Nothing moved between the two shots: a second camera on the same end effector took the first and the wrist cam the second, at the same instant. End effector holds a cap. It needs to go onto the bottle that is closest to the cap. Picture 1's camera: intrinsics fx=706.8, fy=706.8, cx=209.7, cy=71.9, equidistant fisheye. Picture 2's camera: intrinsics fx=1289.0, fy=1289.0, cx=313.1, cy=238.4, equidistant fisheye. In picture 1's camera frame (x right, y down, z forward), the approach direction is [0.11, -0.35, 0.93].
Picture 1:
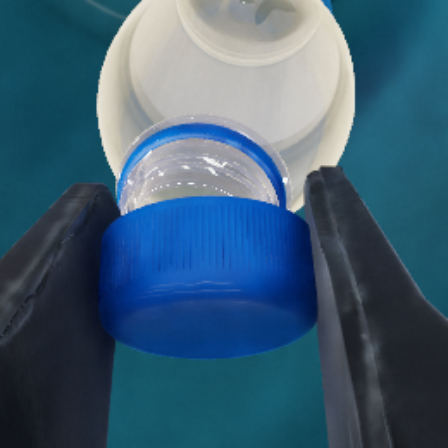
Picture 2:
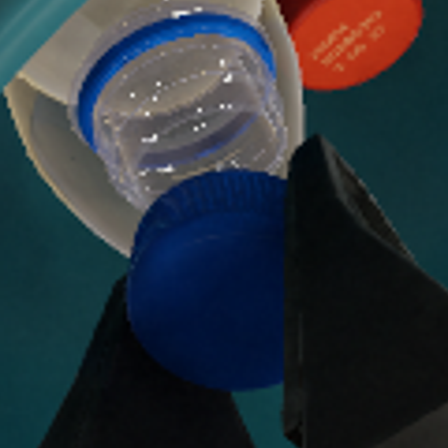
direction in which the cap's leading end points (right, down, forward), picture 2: [0.00, -0.56, 0.83]

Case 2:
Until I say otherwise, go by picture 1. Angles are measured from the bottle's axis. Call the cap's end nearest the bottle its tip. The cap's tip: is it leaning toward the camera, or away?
toward

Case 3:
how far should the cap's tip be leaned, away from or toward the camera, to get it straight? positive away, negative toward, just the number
+28°
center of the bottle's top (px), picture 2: (207, 164)
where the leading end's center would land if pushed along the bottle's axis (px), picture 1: (216, 206)
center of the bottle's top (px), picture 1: (191, 244)

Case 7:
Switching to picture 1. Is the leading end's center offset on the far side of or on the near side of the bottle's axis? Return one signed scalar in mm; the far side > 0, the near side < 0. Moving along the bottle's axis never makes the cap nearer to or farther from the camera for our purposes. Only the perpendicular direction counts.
-8.1
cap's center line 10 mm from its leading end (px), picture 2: (235, 301)
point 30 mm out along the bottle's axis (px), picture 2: (283, 336)
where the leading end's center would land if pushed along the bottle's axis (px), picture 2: (212, 199)
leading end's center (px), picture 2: (238, 259)
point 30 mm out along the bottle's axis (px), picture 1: (160, 373)
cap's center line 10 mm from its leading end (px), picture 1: (209, 312)
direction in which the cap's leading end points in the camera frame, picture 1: [-0.02, -0.77, 0.64]
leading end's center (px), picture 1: (207, 247)
